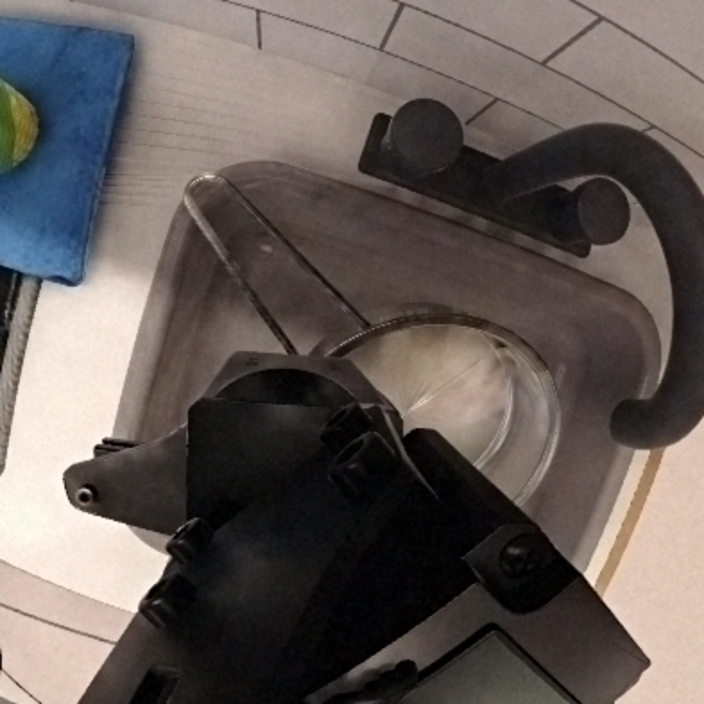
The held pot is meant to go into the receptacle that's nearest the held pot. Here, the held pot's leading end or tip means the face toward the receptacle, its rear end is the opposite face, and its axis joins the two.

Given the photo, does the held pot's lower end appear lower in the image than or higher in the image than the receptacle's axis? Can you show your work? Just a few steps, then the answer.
Leading end at x=405, y=412, receptacle at x=414, y=430
Gap along the axis ≈ 27.7 mm
Pushed straight in, it lands at x=389, y=396
Its miss has a component of 35.1 px toward the top of the picture
Scale that way ≈ 2.28 px/mm
Offset = 35.1 / 2.28 = 15.4 mm
Answer: higher
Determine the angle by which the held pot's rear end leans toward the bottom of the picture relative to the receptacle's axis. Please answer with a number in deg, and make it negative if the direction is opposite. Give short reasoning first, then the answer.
Leading end at x=405, y=412
10 mm back along its center line: x=411, y=427
If it were straight, that would be at x=412, y=419
The difference has a component of 7.8 px toward the bottom of the picture
At about 2.73 px/mm, that's 7.8 / 2.73 = 2.9 mm
Its rear end leans asin(2.9 / 10) = 17° that way, so its leading end points toward the top of the picture
Answer: +17
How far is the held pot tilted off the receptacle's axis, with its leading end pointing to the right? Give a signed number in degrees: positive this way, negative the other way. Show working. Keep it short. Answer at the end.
Leading end at x=405, y=412
10 mm back along its center line: x=411, y=427
If it were straight, that would be at x=412, y=419
The difference has a component of 0.5 px to the left
At about 2.78 px/mm, that's 0.5 / 2.78 = 0.2 mm
Its rear end leans asin(0.2 / 10) = 1° that way, so its leading end points to the right
Answer: +1
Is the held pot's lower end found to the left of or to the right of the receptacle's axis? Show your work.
Leading end at x=405, y=412, receptacle at x=414, y=430
Gap along the axis ≈ 27.7 mm
Pushed straight in, it lands at x=389, y=396
Its miss has a component of 26.1 px to the left
Scale that way ≈ 2.31 px/mm
Offset = 26.1 / 2.31 = 11.3 mm
Answer: left
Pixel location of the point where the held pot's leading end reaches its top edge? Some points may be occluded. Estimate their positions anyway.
x=414, y=302
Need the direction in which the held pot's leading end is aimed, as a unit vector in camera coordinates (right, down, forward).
[-0.13, -0.30, 0.95]
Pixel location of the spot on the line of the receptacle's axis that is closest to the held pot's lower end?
x=433, y=450
